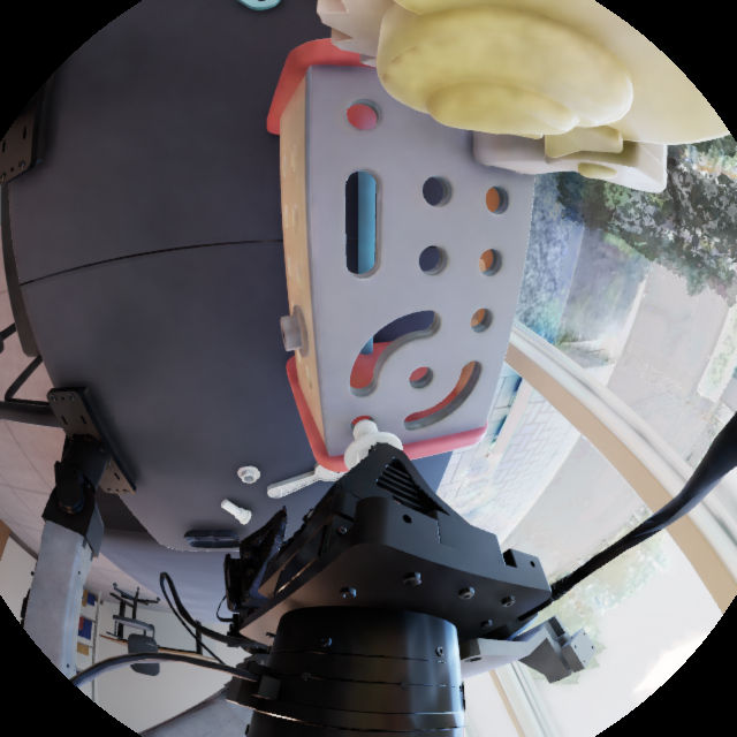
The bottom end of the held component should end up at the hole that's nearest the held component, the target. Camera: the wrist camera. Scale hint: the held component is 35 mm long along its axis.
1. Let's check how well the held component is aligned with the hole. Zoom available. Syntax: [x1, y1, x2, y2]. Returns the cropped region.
[310, 370, 430, 490]
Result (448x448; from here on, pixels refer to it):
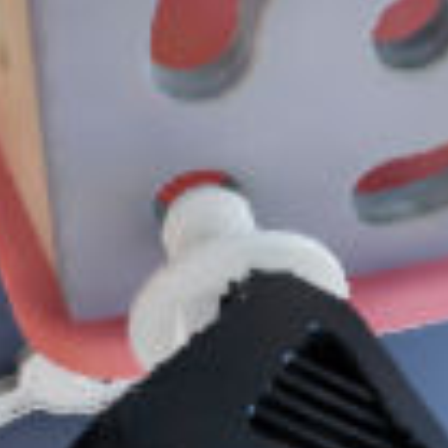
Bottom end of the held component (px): [202, 214]
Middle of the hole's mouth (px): [197, 205]
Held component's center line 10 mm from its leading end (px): [216, 254]
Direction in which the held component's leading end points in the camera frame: [-0.24, -0.51, 0.83]
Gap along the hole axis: 0.6 mm
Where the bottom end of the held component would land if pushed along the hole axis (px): [201, 212]

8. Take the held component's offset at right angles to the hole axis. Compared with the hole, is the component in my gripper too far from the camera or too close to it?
It's too far from the camera.

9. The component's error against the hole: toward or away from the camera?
Away

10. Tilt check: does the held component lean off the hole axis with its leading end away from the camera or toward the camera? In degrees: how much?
1° away
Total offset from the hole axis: 1.8 mm
